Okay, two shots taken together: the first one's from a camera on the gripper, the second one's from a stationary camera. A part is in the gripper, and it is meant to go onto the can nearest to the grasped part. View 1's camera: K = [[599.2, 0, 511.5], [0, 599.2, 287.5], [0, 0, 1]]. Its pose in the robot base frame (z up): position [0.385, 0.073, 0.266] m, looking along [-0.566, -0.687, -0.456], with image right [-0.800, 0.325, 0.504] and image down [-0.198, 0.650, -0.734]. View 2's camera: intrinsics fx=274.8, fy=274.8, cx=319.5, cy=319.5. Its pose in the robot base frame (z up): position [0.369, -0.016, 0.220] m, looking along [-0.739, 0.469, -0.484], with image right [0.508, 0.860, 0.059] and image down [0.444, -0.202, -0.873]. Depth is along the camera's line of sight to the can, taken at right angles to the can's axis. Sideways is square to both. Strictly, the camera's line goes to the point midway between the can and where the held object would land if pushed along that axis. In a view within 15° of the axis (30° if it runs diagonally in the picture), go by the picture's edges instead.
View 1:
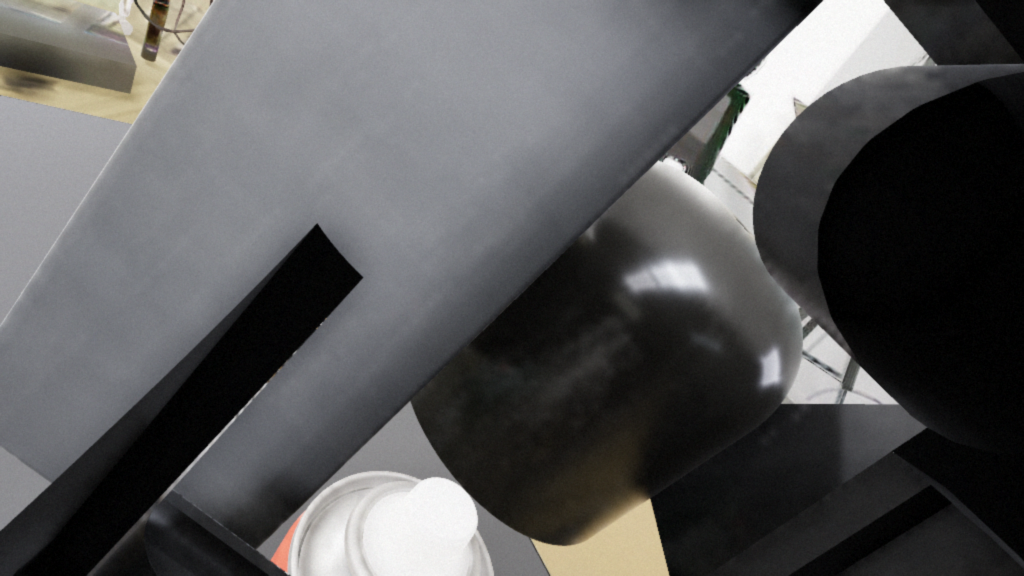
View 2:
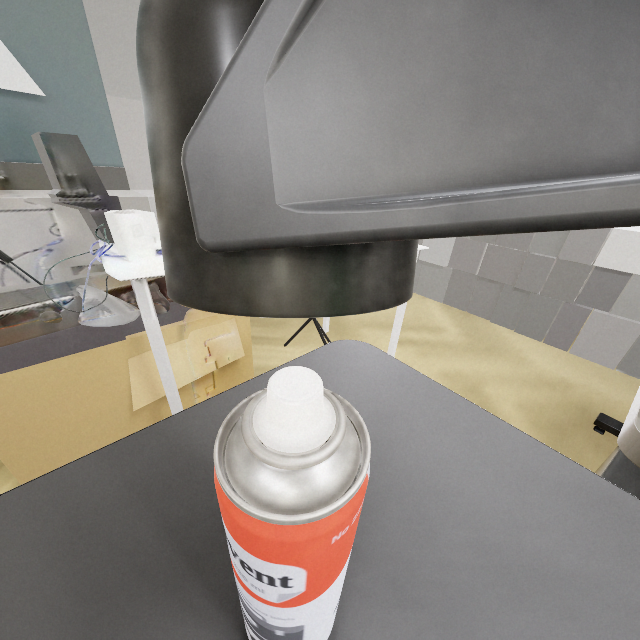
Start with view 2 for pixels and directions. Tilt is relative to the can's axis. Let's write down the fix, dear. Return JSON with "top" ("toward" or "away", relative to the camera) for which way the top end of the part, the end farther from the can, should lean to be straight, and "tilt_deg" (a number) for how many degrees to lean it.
{"top": "toward", "tilt_deg": 12}
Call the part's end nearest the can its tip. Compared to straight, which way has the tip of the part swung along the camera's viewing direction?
Toward the camera
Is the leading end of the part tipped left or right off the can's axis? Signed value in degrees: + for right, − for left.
+1
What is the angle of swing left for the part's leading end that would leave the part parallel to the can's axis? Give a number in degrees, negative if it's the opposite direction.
+1
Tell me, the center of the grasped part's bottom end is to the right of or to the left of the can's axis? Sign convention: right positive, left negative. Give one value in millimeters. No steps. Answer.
-0.8
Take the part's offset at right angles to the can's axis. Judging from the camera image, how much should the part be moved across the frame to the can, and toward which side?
0.8 mm toward the right
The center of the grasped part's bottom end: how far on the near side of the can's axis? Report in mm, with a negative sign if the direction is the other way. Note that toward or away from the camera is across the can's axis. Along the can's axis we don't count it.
+1.3
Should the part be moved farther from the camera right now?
Yes
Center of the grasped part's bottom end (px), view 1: [512, 412]
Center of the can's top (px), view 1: [446, 508]
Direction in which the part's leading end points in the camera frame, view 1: [-0.67, 0.63, 0.38]
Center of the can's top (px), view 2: [296, 382]
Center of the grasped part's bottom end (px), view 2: [294, 286]
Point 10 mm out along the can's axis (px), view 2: [296, 354]
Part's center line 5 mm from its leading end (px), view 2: [294, 264]
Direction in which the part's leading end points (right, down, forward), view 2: [-0.02, 0.96, 0.29]
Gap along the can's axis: 30.2 mm
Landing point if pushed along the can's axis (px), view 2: [293, 385]
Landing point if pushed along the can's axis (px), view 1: [441, 502]
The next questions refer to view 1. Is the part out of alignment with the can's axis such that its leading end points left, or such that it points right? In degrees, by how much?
Left, 11°
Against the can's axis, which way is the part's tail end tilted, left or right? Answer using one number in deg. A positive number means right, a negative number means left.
+11
